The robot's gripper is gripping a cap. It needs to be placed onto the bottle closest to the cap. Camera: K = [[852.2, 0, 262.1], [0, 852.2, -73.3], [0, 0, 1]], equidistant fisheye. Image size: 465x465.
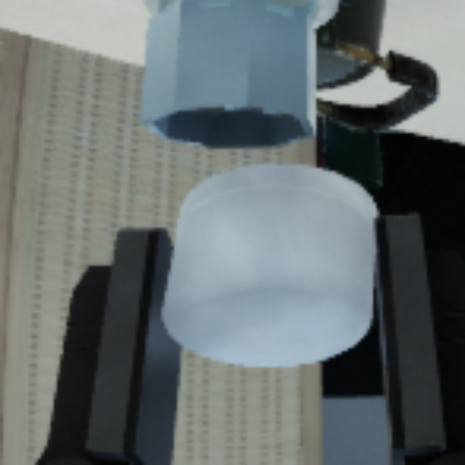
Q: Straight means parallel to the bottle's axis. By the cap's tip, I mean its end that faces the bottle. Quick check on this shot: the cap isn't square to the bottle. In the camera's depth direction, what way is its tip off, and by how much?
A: Away from the camera, 24°

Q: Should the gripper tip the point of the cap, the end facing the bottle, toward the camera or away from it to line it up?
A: Toward the camera

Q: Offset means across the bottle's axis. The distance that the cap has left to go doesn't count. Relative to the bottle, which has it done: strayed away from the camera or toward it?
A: away

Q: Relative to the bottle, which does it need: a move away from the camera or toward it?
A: toward

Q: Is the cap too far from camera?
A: Yes

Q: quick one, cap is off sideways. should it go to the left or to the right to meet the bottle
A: to the left
